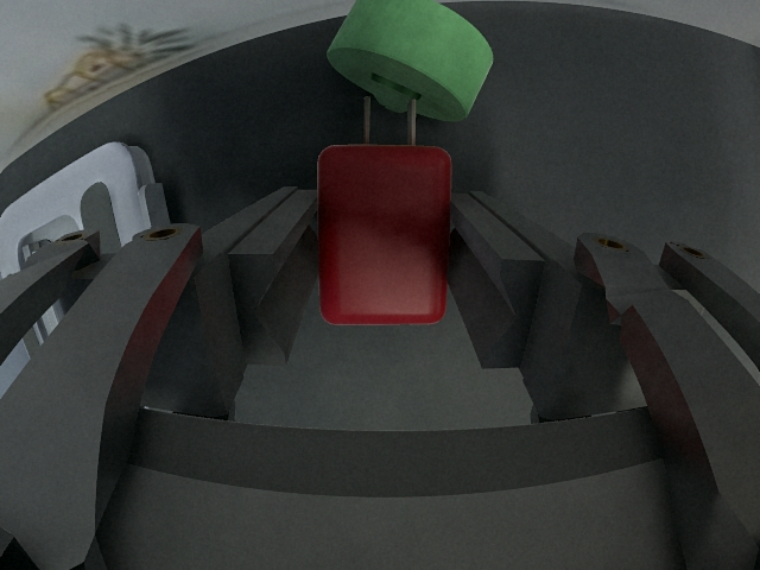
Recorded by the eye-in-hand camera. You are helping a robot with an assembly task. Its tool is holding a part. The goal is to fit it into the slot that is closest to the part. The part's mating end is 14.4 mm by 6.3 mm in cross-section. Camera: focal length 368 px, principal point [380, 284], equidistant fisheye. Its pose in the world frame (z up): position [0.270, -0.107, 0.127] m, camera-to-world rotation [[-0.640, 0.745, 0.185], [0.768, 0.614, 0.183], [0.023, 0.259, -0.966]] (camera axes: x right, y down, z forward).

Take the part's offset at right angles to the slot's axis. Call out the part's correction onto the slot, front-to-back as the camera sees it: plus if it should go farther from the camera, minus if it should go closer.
+2.4 mm

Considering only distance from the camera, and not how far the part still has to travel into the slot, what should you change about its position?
Move it farther from the camera

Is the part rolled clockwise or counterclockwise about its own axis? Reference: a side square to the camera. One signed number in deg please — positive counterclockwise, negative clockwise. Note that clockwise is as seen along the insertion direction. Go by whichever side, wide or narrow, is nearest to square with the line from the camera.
-4.6

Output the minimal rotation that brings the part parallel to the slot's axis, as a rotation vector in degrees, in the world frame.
[0, 0, -25]

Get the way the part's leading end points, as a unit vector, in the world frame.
[-0.77, -0.63, 0.00]

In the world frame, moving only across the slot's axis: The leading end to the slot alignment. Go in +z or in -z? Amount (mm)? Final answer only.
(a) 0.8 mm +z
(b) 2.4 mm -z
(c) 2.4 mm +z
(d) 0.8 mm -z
b

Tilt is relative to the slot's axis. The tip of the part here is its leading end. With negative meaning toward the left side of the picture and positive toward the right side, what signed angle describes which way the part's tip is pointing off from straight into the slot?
-24.5°

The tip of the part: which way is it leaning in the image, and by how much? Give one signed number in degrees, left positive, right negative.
24.5°

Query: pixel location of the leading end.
[389, 98]

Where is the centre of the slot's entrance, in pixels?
[395, 86]

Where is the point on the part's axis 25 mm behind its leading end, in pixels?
[388, 185]

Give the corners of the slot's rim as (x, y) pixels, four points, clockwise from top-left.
[371, 71], [422, 94], [418, 101], [370, 79]

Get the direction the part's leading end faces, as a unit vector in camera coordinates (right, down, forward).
[0.01, -0.97, -0.26]

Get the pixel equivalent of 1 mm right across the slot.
3.5

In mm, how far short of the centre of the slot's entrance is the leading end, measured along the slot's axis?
4.8 mm

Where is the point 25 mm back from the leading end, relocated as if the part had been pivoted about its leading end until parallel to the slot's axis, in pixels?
[351, 177]

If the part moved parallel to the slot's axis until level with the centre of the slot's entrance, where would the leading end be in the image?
[396, 84]
